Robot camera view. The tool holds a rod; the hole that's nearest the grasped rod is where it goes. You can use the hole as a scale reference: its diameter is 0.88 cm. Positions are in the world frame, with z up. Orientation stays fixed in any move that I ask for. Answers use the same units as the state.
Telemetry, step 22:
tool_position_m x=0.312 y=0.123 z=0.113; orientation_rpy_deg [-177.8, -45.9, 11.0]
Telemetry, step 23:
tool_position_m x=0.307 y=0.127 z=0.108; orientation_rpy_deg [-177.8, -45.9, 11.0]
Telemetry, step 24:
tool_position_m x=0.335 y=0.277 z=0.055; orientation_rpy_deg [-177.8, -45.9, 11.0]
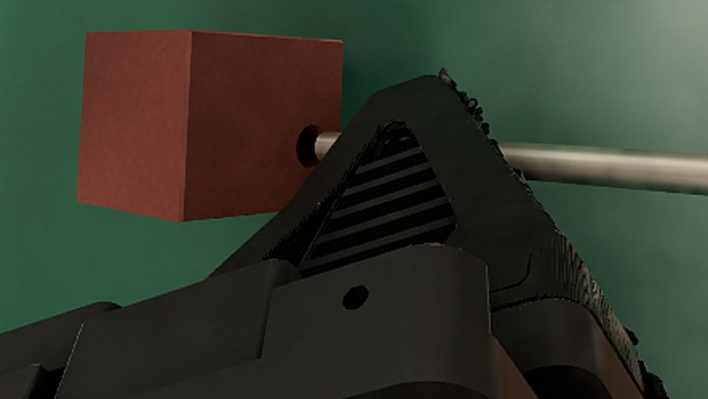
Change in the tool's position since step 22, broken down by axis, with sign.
x=0.023 y=0.154 z=-0.058

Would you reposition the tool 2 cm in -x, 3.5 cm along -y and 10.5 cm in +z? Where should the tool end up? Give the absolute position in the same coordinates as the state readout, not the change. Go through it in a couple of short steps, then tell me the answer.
Now at x=0.335 y=0.277 z=0.055
Move by x=-0.020 y=-0.035 z=0.105
x: 0.335 - 0.020 = 0.315
y: 0.277 - 0.035 = 0.242
z: 0.055 + 0.105 = 0.160
Final answer: x=0.315 y=0.242 z=0.160
